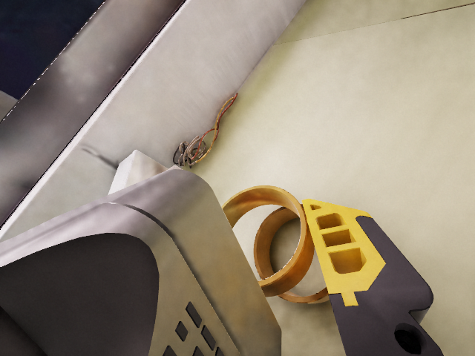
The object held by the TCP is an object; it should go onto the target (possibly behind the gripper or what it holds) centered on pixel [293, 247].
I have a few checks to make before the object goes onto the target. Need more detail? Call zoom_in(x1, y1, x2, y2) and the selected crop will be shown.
zoom_in(130, 106, 380, 356)
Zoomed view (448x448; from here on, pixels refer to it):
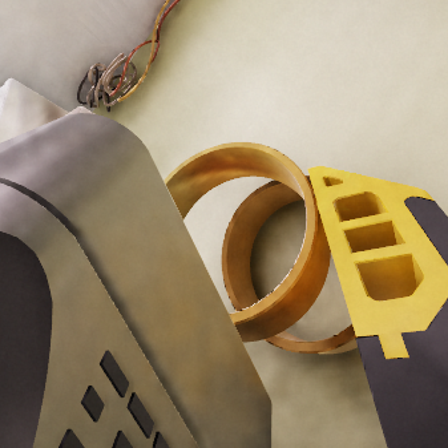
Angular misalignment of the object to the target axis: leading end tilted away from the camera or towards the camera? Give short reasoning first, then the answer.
Leading end at (240, 243)
20 mm back along its center line: (221, 222)
If it were straight, that would be at (215, 231)
The difference has a component of 1.5 px towards the camera
At about 2.3 px/mm, that's 1.5 / 2.3 = 0.7 mm
Its back end leans asin(0.7 / 20) = 2° that way, so its leading end points away from the camera
Answer: Away
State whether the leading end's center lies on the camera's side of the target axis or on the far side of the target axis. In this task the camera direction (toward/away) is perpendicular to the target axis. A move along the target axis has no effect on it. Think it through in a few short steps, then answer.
Leading end at (240, 243), target at (292, 253)
Gap along the axis ≈ 10.5 mm
Pushed straight on, it lands at (252, 249)
Its miss has a component of 38.3 px away from the camera
Scale that way ≈ 2.34 px/mm
Offset = 38.3 / 2.34 = 16.4 mm
Answer: Far side
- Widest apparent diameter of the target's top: 181 px
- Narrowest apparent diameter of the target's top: 165 px
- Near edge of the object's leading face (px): (322, 289)
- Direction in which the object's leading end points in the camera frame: [0.45, 0.60, 0.66]
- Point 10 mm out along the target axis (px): (282, 247)
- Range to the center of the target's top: 14.8 cm
